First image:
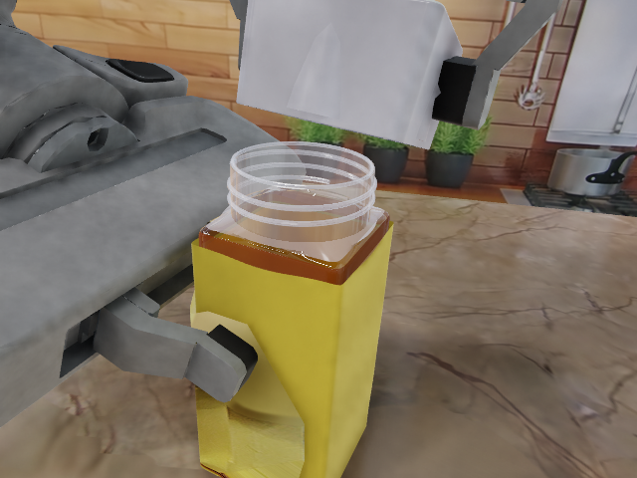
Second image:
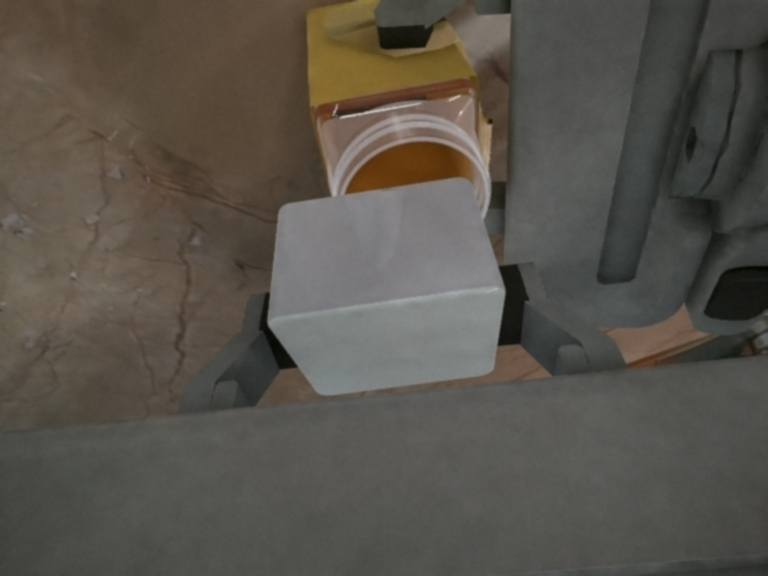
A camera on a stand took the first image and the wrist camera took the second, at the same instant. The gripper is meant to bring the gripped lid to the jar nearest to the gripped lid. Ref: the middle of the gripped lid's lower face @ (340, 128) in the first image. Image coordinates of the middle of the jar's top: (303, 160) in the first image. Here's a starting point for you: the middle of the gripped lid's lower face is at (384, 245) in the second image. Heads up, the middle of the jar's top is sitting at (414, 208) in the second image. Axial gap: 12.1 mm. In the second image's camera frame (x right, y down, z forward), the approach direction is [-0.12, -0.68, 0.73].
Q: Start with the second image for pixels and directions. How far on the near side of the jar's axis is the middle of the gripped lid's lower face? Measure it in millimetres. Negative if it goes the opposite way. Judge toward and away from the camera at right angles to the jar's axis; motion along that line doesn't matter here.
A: -1.8
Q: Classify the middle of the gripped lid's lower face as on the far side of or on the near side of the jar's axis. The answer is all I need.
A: Far side
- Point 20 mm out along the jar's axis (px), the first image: (306, 99)
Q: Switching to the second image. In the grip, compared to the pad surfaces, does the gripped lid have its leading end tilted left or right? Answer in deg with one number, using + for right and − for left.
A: -1.2
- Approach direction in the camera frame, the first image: [-0.06, 0.90, 0.44]
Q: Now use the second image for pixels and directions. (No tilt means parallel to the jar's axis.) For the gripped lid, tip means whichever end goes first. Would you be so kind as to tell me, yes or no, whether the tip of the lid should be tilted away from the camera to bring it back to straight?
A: Yes
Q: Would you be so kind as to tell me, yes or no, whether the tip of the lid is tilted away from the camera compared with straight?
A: No
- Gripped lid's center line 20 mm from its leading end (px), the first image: (355, 64)
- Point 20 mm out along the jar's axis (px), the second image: (425, 248)
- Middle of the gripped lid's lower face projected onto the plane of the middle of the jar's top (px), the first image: (337, 165)
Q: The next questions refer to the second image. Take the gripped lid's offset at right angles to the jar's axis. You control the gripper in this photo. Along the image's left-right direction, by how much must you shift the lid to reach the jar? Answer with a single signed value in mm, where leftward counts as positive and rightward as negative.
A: -11.5 mm
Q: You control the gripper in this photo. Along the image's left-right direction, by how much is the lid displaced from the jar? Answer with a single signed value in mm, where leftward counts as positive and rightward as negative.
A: +11.5 mm
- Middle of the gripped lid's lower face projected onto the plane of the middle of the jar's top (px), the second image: (379, 222)
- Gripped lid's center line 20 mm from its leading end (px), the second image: (391, 304)
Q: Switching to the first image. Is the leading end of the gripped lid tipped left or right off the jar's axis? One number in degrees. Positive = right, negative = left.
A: -9.5
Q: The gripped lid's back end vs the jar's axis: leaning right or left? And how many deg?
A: Right, 9.5 degrees
